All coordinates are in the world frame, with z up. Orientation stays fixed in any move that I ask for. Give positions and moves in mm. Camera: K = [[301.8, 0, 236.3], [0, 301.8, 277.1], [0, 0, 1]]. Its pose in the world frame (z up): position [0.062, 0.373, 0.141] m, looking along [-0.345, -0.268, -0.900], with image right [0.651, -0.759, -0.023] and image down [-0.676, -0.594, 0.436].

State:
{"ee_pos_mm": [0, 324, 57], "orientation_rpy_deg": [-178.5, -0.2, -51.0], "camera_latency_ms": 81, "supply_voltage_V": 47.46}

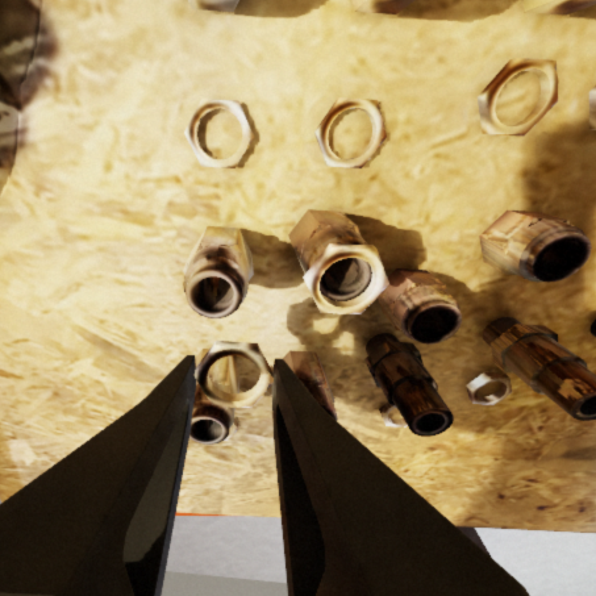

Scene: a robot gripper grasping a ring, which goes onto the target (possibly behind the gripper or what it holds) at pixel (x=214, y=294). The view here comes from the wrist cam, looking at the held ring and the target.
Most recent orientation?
[-178.5, -0.2, -51.0]
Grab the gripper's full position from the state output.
[0, 324, 57]
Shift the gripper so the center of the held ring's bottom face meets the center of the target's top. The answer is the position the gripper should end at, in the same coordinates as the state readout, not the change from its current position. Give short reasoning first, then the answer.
Now at [0, 324, 57]
Move by [14, 22, -13]
x: 0 + 14 = 14
y: 324 + 22 = 346
z: 57 - 13 = 44
=> [14, 346, 44]
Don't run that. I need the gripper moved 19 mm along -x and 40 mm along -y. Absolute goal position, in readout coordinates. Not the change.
[-19, 284, 57]
